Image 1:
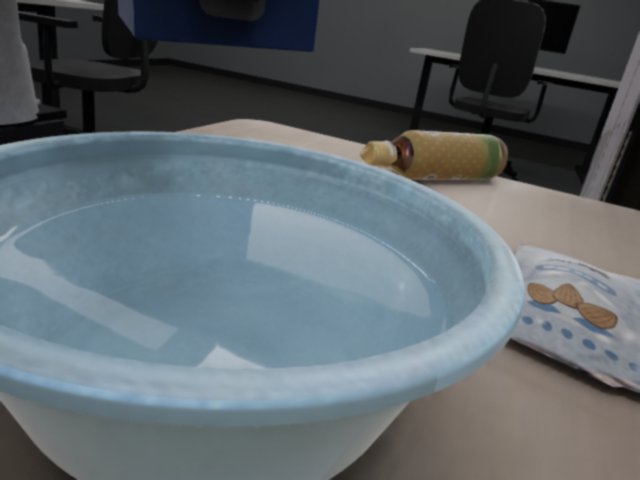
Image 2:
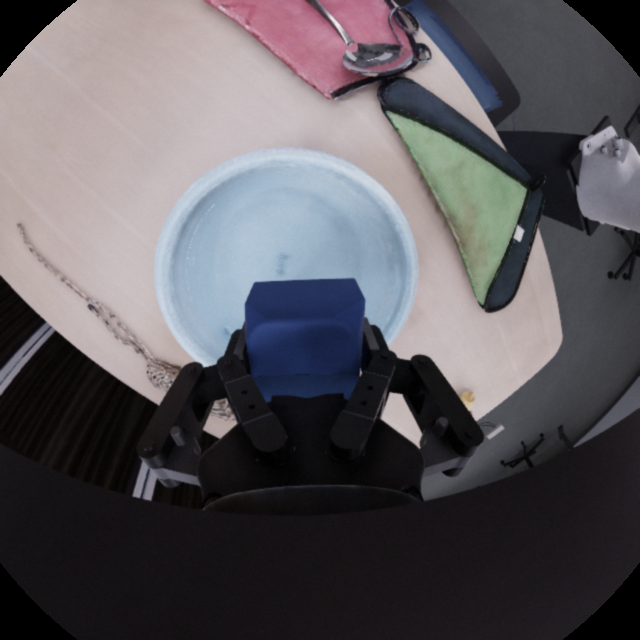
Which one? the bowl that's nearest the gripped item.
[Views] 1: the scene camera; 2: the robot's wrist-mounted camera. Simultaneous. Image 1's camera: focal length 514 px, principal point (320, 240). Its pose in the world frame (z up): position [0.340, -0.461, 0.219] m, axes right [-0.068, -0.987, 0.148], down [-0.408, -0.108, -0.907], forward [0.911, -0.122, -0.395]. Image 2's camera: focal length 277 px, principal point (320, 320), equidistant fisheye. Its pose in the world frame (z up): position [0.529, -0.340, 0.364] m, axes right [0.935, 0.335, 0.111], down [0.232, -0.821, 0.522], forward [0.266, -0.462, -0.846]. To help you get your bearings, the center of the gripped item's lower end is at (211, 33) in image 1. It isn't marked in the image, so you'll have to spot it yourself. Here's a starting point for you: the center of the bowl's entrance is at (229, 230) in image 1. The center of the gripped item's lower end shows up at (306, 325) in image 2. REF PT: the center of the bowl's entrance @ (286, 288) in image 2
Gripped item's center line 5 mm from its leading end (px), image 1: (211, 20)
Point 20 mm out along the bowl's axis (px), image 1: (232, 189)
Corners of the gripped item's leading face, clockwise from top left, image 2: (253, 281), (355, 277), (350, 361), (264, 364)
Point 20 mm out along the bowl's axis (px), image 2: (286, 298)
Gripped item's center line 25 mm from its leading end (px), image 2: (306, 345)
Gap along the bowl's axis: 83 mm
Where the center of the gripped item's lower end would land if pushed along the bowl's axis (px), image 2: (300, 277)
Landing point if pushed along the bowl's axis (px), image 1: (199, 219)

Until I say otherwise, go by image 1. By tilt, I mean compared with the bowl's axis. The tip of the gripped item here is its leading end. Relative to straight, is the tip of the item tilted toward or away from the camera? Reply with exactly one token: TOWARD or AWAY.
AWAY

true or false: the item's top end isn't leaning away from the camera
true

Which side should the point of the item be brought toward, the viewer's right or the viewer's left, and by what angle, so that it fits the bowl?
The viewer's left, 2°

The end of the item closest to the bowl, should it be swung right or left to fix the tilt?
It should be swung left.

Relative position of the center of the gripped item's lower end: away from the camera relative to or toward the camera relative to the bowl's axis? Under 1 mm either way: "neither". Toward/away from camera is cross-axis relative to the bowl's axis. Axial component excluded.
Away

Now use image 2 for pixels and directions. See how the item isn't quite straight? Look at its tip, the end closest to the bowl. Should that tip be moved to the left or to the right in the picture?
Left
